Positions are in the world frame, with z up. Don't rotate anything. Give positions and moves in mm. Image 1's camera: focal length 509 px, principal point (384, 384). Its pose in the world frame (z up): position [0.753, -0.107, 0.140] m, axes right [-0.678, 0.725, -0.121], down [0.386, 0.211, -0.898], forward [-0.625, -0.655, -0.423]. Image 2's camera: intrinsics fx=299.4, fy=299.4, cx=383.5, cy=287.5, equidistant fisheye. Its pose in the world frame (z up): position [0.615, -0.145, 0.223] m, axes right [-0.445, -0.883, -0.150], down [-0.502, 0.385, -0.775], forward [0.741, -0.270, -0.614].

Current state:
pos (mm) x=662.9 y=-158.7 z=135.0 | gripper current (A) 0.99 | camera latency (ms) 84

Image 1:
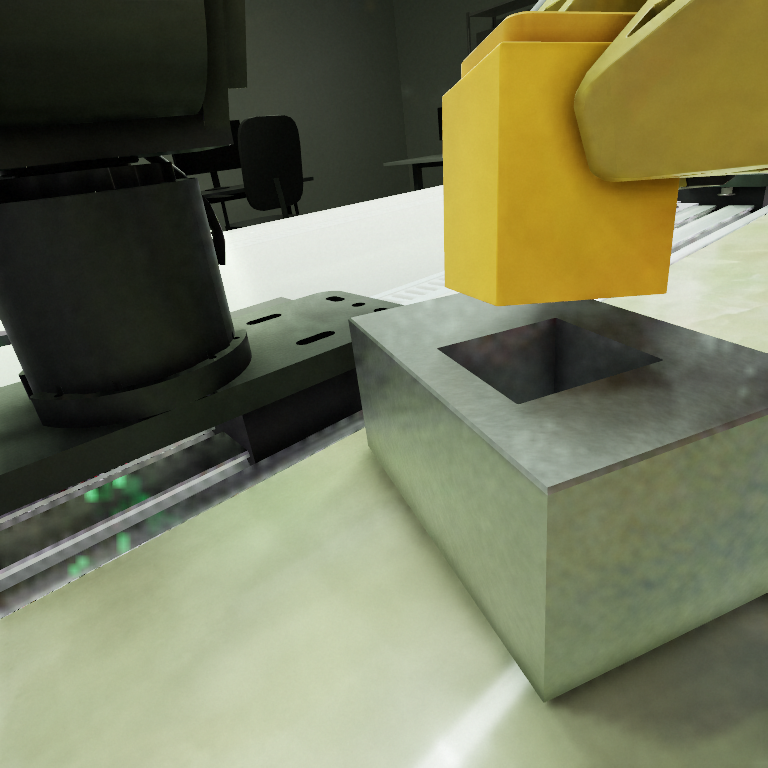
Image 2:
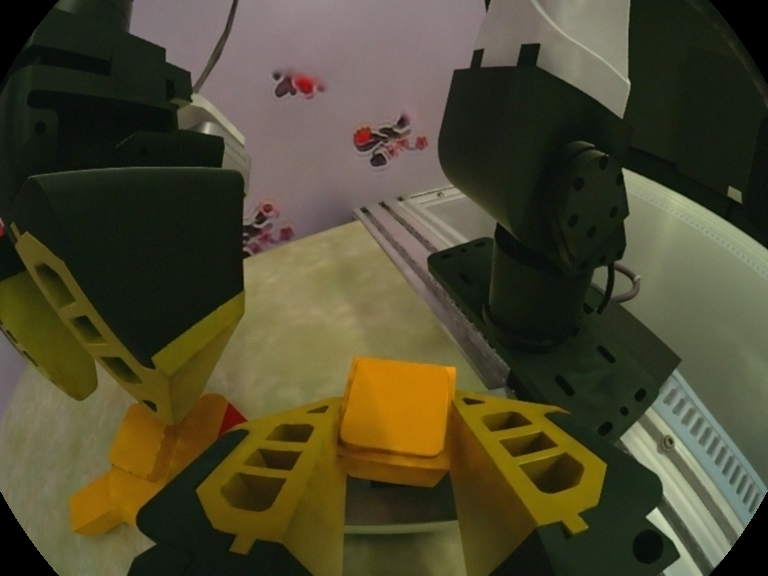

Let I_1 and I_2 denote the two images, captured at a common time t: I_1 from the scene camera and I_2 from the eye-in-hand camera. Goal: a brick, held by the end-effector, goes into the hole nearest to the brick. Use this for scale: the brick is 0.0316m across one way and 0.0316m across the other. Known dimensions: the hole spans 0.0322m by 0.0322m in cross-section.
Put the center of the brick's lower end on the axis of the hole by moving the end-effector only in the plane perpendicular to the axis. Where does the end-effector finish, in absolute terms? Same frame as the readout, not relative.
x=665.0 y=-158.0 z=135.0
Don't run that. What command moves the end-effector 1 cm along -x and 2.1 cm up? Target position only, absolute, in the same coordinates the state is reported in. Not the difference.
x=652.9 y=-158.7 z=156.0
